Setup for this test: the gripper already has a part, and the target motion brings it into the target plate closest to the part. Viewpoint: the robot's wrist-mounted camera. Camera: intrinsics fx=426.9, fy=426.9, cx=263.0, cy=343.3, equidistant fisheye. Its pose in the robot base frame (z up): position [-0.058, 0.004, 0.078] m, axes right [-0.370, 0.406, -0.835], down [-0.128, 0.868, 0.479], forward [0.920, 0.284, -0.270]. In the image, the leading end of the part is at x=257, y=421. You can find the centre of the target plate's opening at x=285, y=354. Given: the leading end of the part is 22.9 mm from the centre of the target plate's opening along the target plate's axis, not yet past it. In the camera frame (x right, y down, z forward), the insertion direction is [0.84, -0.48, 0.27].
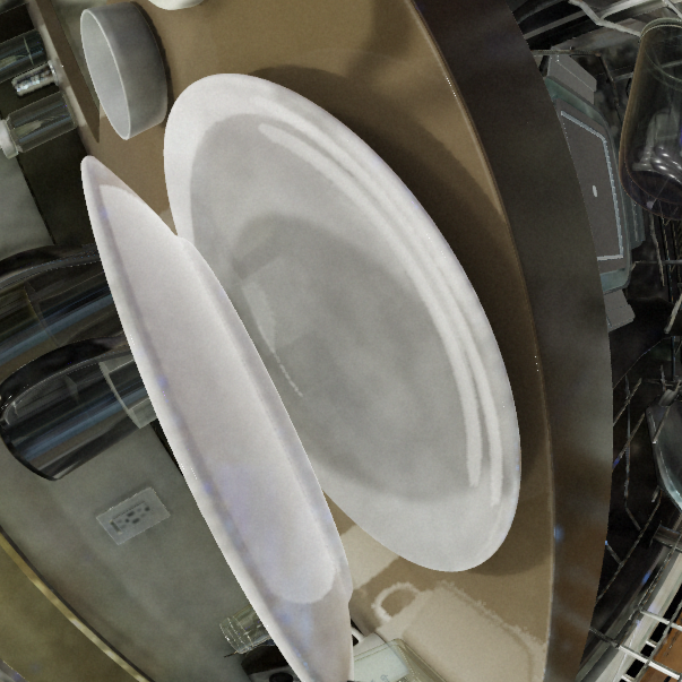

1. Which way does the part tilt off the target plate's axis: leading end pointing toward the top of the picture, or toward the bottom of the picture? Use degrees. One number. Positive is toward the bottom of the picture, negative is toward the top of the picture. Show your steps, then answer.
Leading end at x=257, y=421
20 mm back along its center line: x=206, y=445
If it were straight, that would be at x=209, y=451
The difference has a component of 6.6 px toward the top of the picture
At about 2.86 px/mm, that's 6.6 / 2.86 = 2.3 mm
Its rear end leans asin(2.3 / 20) = 7° that way, so its leading end points toward the bottom of the picture
=> 7
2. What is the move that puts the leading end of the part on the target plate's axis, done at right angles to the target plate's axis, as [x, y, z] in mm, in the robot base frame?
[9.4, -13.2, 0.0]
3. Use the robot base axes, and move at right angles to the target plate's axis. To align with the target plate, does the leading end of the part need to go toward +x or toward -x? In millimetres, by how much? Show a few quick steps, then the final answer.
Move toward the bottom of the picture ≈ -15.8 mm, along [-0.39, 0.92, 0.00]
Move away from the viewer ≈ 3.5 mm, along [0.92, 0.39, 0.00]
x: -15.8 × -0.39 + 3.5 × 0.92 = 9.4 mm
=> 9.4 mm +x
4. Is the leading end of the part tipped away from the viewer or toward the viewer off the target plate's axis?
Toward
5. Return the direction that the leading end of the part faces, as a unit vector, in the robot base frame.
[-0.12, 0.07, -0.99]
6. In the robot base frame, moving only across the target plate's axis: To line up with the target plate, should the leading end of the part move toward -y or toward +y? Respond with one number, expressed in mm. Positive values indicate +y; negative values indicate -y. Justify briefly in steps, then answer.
Move toward the bottom of the picture ≈ -15.8 mm, along [-0.39, 0.92, 0.00]
Move away from the viewer ≈ 3.5 mm, along [0.92, 0.39, 0.00]
y: -15.8 × 0.92 + 3.5 × 0.39 = -13.2 mm
=> -13.2
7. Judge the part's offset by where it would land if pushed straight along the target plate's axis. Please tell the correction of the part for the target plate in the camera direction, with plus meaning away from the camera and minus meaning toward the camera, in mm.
+3.5 mm
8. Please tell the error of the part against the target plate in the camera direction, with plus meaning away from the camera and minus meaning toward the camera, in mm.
-3.5 mm
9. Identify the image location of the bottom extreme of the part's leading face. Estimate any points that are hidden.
x=334, y=582
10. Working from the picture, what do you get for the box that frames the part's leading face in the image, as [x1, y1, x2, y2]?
[181, 235, 355, 596]
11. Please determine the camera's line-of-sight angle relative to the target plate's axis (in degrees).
73
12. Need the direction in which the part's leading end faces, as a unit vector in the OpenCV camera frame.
[0.90, -0.39, 0.18]
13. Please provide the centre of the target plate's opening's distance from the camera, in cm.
16.0 cm
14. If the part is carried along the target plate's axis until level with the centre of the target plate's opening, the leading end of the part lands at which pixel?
x=310, y=388
